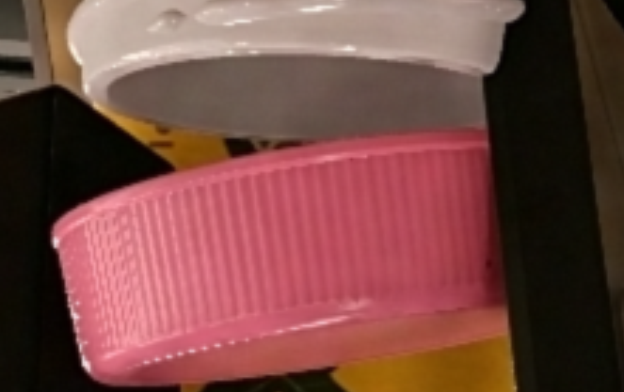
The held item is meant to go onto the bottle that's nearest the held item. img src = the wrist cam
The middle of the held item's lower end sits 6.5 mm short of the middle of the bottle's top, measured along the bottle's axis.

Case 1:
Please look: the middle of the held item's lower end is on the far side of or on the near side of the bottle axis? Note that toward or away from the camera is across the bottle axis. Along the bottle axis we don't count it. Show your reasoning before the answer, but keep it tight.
Leading end at x=313, y=196, bottle at x=308, y=102
Gap along the axis ≈ 6.5 mm
Pushed straight on, it lands at x=315, y=115
Its miss has a component of 12.3 px to the far side
Scale that way ≈ 2.61 px/mm
Offset = 12.3 / 2.61 = 4.7 mm
Answer: far side
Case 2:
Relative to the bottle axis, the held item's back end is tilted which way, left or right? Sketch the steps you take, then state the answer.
Leading end at x=313, y=196
10 mm back along its center line: x=333, y=323
If it were straight, that would be at x=309, y=324
The difference has a component of 23.8 px right
At about 13.01 px/mm, that's 23.8 / 13.01 = 1.8 mm
Its back end leans asin(1.8 / 10) = 10° that way, so its leading end points left
Answer: right
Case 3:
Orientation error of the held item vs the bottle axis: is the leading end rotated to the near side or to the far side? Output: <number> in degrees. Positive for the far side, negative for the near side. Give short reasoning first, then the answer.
If it were straight, the held item would be seen about 81° from end-on
It's seen about 80° from end-on
Its back end leans 81 - 80 = 1° to the near side, so its leading end points to the far side
Answer: 1
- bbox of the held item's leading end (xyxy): [53, 127, 576, 251]
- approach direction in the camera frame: [0.04, -0.98, 0.18]
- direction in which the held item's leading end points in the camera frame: [-0.14, -0.97, 0.22]
